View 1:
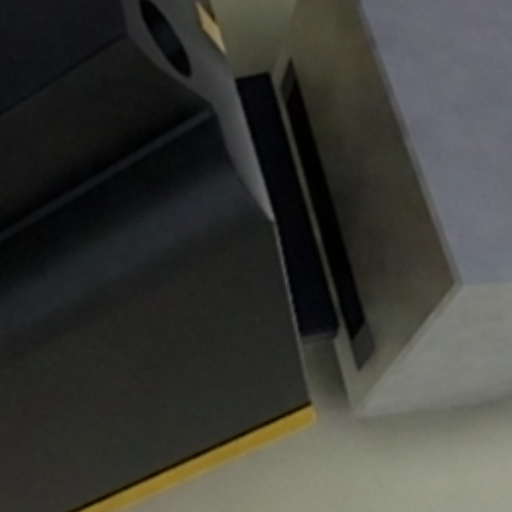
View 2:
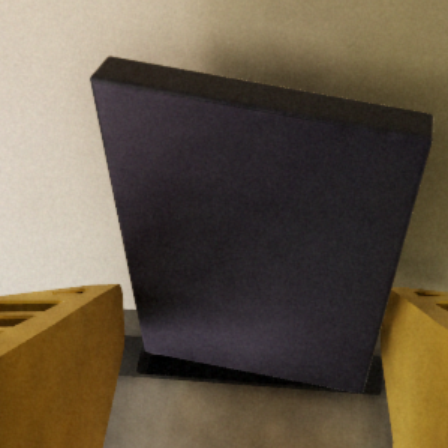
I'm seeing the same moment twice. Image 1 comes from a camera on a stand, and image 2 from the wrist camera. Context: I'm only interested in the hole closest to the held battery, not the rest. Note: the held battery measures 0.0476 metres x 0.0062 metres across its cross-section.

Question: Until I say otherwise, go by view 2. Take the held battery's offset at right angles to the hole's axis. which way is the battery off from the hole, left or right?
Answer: right

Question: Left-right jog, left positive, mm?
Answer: 1.0 mm

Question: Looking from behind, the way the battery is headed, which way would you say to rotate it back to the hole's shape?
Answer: Counterclockwise.

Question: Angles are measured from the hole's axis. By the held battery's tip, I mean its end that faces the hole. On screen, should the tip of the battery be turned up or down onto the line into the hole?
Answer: up

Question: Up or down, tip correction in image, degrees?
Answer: Up 16°
